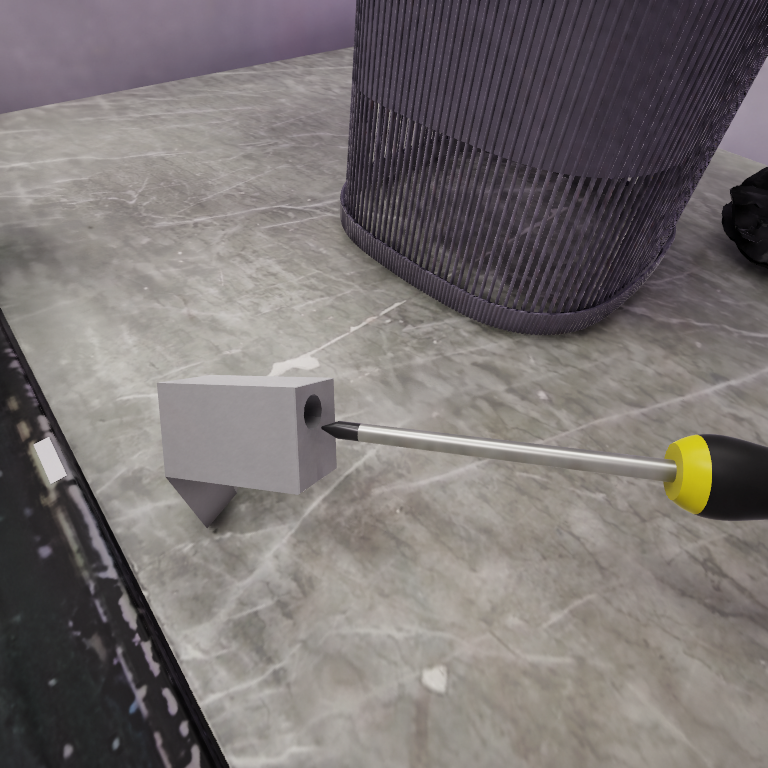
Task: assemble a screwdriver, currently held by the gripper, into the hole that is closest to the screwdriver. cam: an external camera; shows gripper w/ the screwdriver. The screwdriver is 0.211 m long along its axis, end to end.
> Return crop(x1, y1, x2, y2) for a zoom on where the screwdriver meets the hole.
crop(280, 370, 390, 480)
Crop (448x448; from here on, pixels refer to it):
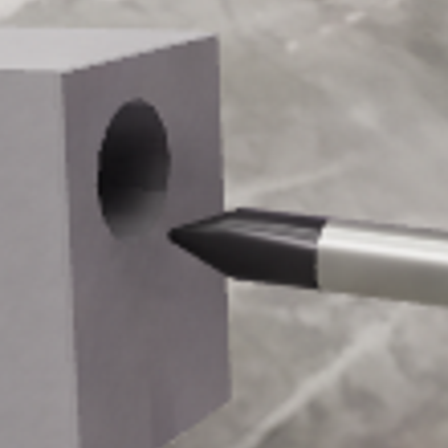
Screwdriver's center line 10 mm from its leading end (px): (283, 248)
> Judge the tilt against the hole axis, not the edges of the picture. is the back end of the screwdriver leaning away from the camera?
yes
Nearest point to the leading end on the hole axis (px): (169, 173)
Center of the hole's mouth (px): (134, 171)
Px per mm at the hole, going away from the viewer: 6.1
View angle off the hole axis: 60.1 degrees
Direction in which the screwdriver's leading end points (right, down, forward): [-0.95, -0.08, 0.30]
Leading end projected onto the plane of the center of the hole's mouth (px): (135, 232)
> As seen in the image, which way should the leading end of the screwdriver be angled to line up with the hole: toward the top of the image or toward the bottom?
bottom
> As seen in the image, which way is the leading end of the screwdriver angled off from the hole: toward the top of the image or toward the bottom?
top
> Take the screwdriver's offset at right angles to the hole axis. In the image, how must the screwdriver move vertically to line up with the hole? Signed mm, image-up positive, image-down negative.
+5 mm
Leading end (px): (170, 235)
